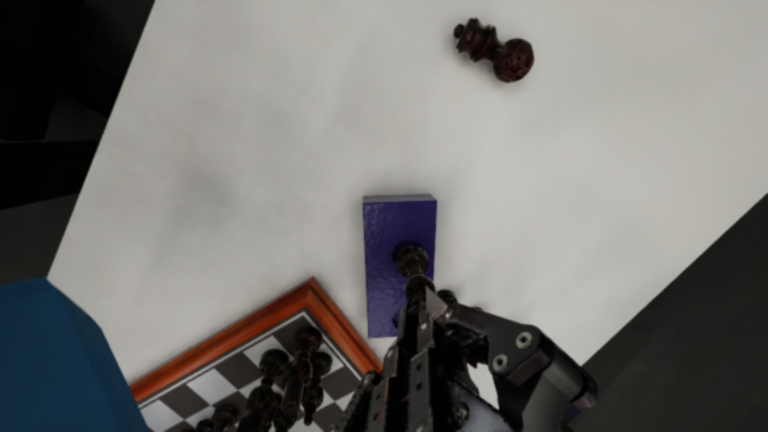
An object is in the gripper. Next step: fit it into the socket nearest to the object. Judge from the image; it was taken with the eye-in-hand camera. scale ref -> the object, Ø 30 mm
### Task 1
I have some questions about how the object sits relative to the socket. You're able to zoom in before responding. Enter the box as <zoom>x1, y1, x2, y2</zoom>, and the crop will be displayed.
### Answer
<zoom>360, 210, 460, 310</zoom>
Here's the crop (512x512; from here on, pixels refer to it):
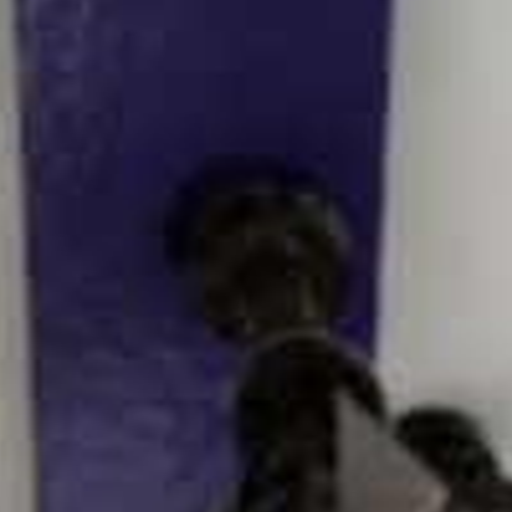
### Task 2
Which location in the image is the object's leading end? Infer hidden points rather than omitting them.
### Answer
(262, 252)
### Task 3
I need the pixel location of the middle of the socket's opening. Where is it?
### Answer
(245, 229)
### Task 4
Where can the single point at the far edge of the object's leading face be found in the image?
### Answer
(286, 318)
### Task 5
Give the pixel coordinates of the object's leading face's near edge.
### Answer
(237, 183)
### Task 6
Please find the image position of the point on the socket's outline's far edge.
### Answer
(270, 299)
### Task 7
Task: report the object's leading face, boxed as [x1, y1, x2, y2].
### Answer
[180, 179, 345, 322]
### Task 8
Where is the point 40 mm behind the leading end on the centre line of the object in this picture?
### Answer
(296, 388)
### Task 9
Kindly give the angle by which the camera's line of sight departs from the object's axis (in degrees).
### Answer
32 degrees
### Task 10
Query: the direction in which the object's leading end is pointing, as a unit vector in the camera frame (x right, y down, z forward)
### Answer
[-0.03, -0.37, 0.93]
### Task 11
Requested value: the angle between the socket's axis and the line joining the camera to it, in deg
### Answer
28 degrees
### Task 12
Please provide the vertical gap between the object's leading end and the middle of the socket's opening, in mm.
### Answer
8 mm
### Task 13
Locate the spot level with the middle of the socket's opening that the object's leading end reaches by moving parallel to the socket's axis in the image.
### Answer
(255, 232)
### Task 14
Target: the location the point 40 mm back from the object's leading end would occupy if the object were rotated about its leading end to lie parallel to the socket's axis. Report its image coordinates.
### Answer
(306, 372)
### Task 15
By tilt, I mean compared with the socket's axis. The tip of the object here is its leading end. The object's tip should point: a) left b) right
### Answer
a
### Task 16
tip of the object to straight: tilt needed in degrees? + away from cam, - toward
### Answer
+3°
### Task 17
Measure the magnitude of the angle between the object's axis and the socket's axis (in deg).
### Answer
5 degrees
